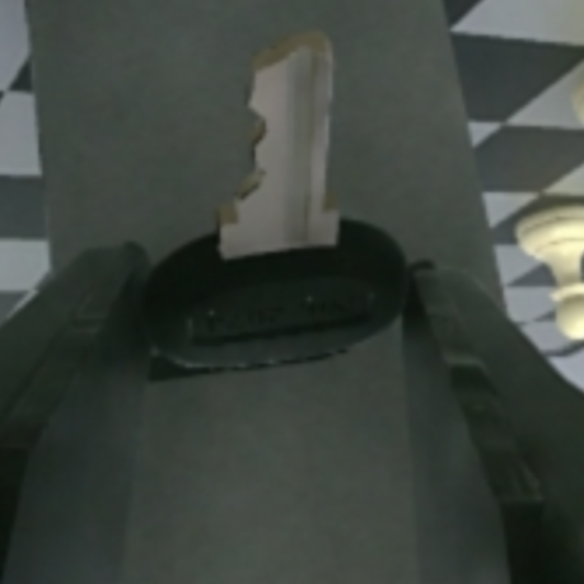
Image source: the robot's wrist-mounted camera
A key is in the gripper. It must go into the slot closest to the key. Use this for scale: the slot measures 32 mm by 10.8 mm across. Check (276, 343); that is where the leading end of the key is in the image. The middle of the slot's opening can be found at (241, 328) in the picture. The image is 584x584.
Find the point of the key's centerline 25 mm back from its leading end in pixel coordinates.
(277, 256)
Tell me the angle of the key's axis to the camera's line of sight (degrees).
19
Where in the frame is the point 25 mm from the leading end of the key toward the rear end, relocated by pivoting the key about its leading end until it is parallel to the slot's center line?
(275, 274)
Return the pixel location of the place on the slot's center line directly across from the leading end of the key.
(234, 263)
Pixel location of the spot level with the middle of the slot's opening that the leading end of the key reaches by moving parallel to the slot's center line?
(277, 398)
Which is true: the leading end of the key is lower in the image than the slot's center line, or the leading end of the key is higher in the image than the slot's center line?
lower
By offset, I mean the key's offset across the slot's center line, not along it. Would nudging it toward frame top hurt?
No
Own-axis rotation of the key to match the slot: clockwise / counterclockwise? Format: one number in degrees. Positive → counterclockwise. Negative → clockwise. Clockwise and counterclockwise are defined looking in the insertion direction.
0
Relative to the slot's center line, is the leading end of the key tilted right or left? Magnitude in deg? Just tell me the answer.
0°
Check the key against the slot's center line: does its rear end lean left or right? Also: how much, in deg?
0°
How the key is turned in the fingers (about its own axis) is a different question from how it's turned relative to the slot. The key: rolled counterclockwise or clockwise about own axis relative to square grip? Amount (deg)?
9° counterclockwise
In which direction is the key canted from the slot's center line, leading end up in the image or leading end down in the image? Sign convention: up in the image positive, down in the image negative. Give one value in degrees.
-4
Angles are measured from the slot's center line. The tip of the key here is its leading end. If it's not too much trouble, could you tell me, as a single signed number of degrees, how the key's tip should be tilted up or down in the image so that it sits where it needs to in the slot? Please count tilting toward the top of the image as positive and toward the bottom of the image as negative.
+4°
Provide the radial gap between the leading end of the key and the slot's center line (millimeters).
10.4
